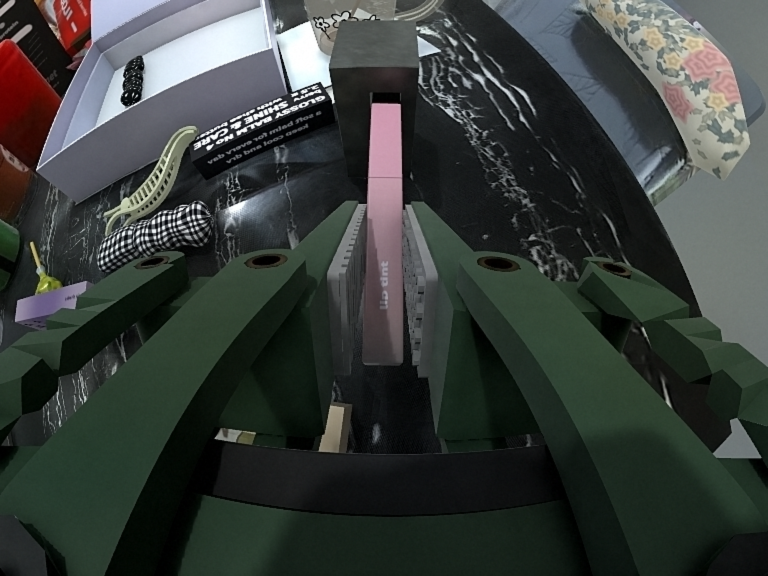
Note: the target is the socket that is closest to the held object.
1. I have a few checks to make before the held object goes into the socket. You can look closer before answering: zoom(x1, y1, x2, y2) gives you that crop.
zoom(290, 50, 460, 220)
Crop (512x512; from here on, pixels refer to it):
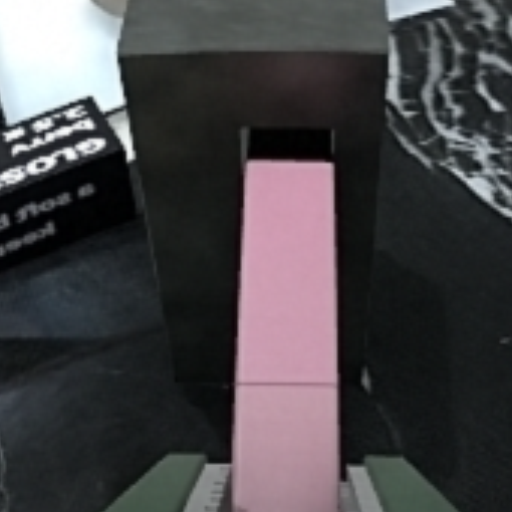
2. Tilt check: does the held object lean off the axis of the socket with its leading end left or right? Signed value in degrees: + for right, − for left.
-0.7
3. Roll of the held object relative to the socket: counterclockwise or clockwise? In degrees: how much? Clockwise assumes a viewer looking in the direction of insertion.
1.5° clockwise
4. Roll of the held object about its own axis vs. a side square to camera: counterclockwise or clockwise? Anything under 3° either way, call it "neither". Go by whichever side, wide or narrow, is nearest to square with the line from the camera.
neither
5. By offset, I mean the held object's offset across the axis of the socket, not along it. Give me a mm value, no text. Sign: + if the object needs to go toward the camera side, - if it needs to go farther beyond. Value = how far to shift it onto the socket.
-5
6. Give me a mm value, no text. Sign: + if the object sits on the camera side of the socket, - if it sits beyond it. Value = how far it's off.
5
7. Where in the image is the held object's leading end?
(289, 188)
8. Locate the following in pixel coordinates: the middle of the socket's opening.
(287, 160)
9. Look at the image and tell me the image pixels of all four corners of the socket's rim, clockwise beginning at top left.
(239, 127), (333, 128), (331, 192), (243, 191)
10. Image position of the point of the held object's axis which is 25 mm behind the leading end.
(287, 309)
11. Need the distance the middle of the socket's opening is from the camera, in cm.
17.8 cm
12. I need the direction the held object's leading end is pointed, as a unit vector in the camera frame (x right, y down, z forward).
[0.01, -0.96, 0.28]
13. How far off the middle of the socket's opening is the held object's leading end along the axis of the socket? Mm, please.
12 mm
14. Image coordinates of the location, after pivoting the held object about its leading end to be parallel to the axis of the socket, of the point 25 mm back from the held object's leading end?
(285, 308)
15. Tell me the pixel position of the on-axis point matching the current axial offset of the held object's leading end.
(285, 209)
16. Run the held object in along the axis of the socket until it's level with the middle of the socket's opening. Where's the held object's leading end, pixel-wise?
(290, 139)
